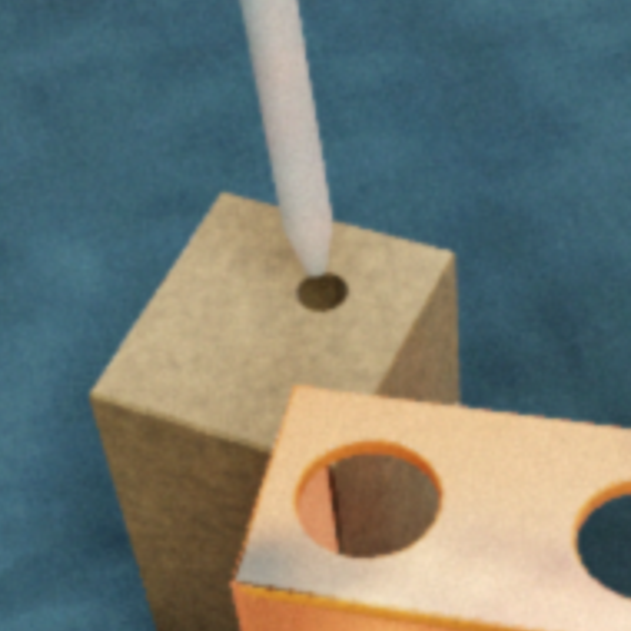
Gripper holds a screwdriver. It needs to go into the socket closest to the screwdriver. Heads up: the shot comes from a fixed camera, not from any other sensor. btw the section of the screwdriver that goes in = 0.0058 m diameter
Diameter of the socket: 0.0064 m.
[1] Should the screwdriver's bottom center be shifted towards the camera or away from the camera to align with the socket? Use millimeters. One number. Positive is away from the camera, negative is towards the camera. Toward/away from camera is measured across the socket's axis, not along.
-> -0.1

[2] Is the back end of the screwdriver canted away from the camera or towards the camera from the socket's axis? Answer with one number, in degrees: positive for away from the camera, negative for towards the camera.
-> +5

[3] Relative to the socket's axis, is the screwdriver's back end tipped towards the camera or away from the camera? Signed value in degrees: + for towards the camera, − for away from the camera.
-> -5

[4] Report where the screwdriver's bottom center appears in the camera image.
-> (315, 269)

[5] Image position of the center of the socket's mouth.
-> (322, 292)

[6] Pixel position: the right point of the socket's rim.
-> (348, 288)

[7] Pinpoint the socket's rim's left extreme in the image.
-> (295, 295)

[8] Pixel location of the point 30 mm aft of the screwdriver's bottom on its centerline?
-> (279, 60)

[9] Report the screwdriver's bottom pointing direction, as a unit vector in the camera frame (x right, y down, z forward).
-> [0.19, 0.63, 0.75]

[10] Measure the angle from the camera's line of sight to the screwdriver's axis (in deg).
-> 49°

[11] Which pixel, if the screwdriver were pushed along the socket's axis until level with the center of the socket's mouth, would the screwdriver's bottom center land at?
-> (318, 292)

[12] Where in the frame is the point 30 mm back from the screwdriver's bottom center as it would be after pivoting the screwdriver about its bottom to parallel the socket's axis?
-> (292, 74)
